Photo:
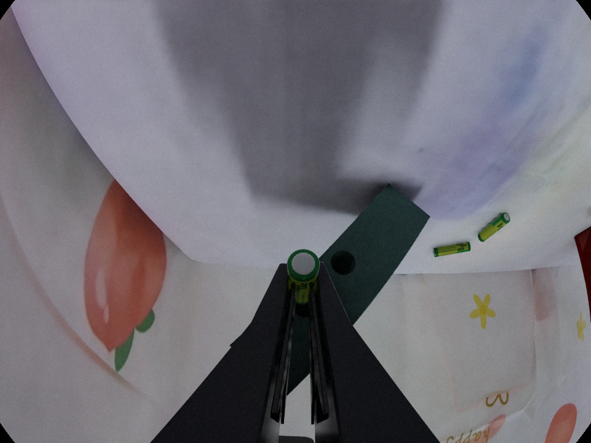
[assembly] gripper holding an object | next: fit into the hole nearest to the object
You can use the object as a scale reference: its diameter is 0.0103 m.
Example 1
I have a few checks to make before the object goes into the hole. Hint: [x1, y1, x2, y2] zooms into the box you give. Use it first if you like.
[260, 250, 360, 350]
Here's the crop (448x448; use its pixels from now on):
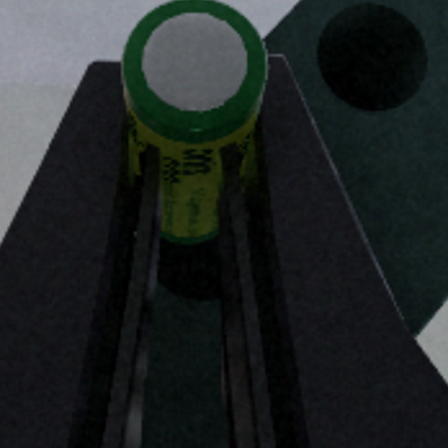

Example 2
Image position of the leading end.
(187, 199)

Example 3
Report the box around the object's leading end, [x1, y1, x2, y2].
[139, 154, 235, 246]

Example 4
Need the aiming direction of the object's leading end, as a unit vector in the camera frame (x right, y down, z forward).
[0.01, 0.50, 0.87]

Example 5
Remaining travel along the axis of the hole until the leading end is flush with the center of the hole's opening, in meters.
Unclear when looking along the axis: roughly 0.0000 to 0.0040 m. A side view would settle it.

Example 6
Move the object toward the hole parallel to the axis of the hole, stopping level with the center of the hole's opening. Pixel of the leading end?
(187, 199)

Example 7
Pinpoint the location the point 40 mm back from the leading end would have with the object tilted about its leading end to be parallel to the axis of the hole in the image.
(232, 90)

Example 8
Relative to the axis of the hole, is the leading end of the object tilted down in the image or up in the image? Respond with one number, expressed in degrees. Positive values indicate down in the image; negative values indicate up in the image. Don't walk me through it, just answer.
1

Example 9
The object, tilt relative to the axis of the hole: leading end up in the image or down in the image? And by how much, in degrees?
Down, 1 deg

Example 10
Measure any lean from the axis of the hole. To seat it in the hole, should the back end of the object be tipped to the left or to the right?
right

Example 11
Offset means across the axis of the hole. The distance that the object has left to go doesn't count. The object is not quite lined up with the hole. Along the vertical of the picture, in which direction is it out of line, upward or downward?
Upward

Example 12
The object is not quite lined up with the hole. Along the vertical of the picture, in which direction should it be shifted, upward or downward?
Downward

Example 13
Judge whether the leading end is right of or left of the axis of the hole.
Left

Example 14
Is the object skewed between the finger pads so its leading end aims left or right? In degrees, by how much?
0 deg
